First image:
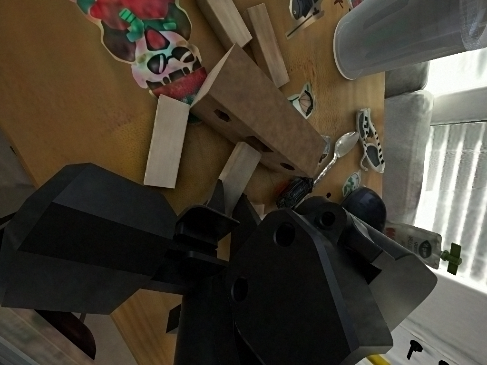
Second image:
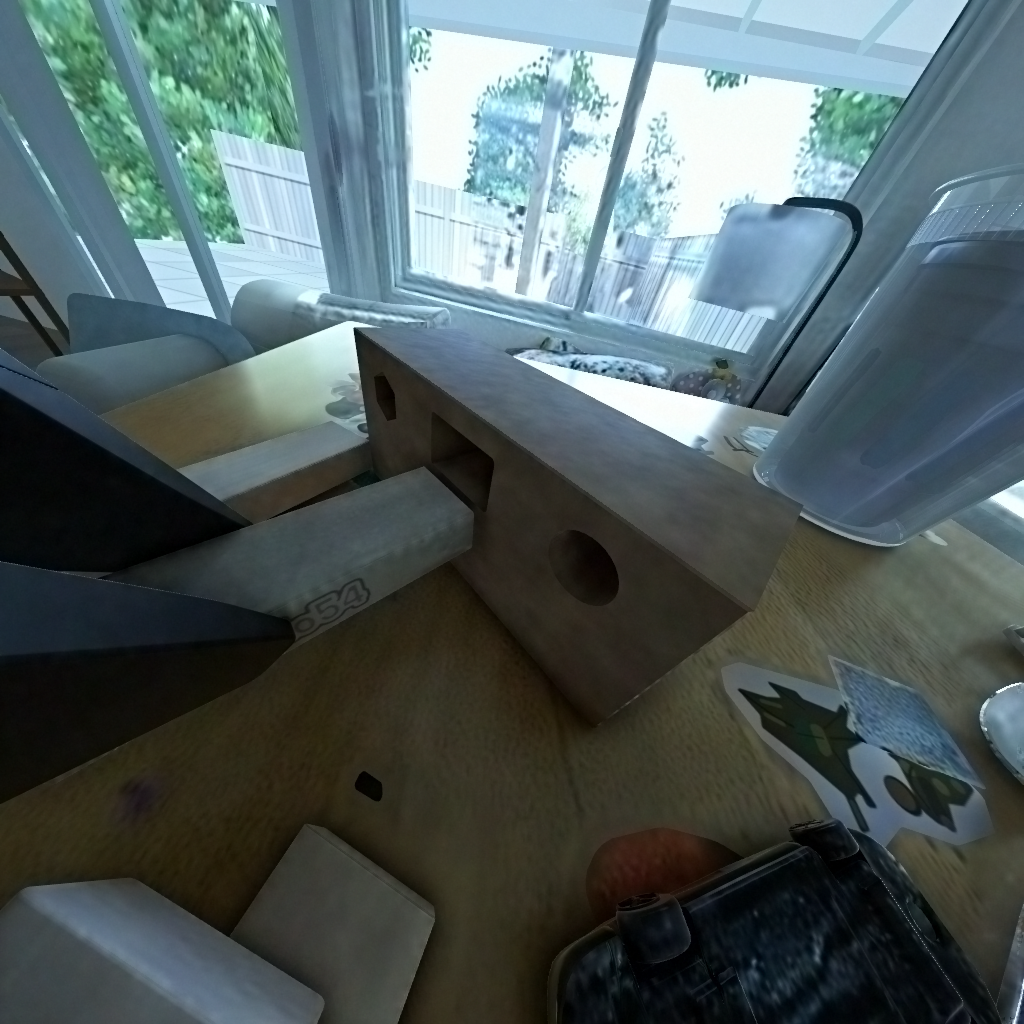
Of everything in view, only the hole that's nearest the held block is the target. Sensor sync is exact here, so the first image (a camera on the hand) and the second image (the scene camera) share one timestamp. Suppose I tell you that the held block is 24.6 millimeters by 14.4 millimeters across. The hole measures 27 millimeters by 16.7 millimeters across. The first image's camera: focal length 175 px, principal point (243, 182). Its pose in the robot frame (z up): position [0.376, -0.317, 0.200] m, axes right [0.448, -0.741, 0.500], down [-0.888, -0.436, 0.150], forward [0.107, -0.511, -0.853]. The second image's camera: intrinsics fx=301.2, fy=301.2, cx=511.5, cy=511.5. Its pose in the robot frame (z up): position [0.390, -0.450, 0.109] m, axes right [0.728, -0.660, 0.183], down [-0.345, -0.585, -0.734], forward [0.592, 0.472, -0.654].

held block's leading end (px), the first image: (250, 148)
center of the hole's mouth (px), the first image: (259, 144)
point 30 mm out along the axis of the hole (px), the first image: (244, 173)
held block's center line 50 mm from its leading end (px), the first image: (226, 192)
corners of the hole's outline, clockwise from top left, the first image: (243, 137), (253, 135), (274, 152), (263, 152)
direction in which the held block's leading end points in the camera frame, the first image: [0.47, -0.88, 0.05]
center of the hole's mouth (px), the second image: (458, 461)
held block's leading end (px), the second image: (447, 506)
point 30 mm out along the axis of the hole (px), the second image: (337, 497)
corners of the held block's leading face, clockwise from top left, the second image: (423, 464), (474, 512), (472, 549), (426, 501)
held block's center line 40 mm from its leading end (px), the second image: (289, 577)
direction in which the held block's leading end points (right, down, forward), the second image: [0.73, -0.39, 0.56]
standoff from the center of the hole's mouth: 3.1 mm
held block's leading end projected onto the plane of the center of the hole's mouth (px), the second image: (456, 502)
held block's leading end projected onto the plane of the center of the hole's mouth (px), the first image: (251, 145)

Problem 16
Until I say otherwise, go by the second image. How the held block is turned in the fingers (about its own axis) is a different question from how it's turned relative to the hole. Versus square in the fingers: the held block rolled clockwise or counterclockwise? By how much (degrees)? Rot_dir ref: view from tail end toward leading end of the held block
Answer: 0°

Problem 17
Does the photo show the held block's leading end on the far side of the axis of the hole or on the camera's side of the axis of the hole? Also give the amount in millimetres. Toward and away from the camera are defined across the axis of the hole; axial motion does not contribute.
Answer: far side, 9.1 mm

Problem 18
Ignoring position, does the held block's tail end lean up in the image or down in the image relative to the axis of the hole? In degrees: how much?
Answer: down, 3°

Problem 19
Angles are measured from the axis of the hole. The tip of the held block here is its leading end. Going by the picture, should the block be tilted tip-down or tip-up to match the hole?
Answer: tip-down

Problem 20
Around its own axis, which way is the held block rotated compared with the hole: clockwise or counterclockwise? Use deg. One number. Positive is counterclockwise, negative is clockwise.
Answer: 1

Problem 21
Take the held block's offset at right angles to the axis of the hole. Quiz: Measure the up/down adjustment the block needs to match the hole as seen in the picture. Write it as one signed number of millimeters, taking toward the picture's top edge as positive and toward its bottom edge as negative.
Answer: +10.6 mm

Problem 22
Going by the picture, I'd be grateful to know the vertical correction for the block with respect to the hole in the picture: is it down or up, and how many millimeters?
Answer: Up, 10.6 mm

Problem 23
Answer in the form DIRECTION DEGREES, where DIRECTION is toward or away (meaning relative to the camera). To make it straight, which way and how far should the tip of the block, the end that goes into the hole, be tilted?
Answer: away 2

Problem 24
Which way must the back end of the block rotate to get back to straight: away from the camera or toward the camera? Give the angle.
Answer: Toward the camera, 2°

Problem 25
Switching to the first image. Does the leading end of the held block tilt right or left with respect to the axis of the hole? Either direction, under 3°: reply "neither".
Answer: neither

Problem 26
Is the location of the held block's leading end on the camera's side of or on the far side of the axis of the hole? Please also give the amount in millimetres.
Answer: far side, 12.6 mm

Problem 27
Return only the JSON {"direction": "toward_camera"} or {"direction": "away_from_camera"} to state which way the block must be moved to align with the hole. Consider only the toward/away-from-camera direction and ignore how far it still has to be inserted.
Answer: {"direction": "toward_camera"}

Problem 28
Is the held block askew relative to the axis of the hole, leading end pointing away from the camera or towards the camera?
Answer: towards

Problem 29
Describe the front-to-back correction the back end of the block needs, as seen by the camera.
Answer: Leaning toward the camera
